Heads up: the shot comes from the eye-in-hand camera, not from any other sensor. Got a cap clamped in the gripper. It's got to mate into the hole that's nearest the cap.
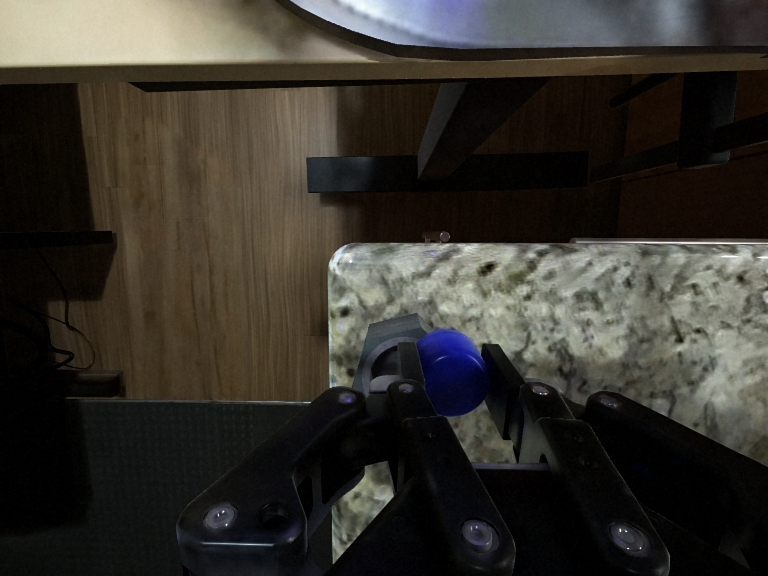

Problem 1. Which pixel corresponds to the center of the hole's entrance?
(404, 378)

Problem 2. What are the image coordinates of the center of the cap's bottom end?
(444, 361)

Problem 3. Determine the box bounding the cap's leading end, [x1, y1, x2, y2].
[409, 328, 478, 392]

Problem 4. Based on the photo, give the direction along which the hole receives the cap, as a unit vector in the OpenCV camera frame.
[0.02, -0.15, 0.99]

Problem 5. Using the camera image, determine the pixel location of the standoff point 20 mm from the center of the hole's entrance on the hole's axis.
(406, 397)

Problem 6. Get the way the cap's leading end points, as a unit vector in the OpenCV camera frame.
[-0.02, -0.26, 0.97]

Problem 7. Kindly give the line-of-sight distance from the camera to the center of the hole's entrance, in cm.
18.2 cm

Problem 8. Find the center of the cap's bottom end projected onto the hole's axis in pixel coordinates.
(405, 381)

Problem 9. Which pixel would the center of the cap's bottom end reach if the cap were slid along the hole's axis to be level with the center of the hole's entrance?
(443, 358)

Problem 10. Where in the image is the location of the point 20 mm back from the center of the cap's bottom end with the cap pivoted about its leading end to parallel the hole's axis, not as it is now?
(450, 378)

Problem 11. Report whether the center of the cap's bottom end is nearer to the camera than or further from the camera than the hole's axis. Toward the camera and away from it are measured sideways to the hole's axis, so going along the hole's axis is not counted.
nearer

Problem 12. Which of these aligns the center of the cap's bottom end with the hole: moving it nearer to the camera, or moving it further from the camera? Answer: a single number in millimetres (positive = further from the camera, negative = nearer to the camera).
5

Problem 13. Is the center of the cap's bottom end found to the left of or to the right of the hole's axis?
right

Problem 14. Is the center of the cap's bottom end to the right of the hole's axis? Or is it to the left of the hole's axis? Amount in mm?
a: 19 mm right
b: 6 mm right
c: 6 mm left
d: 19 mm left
a

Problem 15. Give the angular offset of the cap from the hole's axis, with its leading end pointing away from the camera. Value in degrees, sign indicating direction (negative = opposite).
-7.0

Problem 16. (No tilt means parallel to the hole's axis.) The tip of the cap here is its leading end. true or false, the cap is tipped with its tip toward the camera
true
